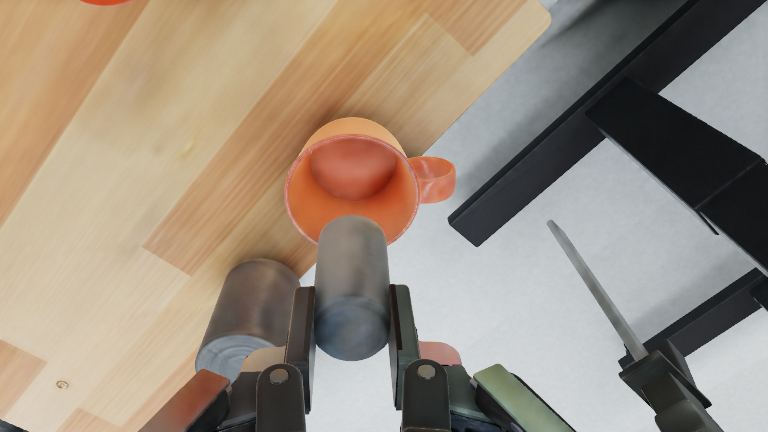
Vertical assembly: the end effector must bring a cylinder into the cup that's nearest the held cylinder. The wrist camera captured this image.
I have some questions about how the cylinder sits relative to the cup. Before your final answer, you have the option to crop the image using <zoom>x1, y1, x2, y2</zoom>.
<zoom>180, 90, 490, 400</zoom>
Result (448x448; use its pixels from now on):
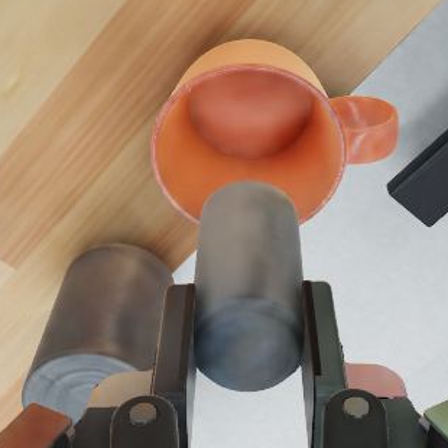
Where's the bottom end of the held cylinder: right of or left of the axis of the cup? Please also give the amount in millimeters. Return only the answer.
0.4 mm right
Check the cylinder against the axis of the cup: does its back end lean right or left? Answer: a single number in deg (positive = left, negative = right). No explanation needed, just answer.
-0.4
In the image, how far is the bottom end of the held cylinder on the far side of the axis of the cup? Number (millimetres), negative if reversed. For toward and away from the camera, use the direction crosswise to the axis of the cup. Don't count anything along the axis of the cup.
12.4
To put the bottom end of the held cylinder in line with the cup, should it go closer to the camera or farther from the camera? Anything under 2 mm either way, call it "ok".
Closer
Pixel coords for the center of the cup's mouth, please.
[249, 156]
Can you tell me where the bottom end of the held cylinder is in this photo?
[249, 221]
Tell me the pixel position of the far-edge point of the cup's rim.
[247, 233]
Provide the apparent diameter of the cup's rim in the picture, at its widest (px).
183
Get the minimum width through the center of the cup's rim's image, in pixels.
162
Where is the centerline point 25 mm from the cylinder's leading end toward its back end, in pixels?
[249, 274]
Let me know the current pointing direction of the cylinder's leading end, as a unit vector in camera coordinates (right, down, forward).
[-0.05, -0.51, 0.86]
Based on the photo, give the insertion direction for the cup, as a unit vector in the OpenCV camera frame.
[-0.04, -0.49, 0.87]
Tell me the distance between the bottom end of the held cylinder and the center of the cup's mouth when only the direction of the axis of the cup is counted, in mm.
16.2
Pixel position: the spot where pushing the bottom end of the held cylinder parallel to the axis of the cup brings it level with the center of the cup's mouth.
[249, 192]
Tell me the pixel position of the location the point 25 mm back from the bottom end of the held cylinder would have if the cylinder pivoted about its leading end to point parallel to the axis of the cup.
[248, 272]
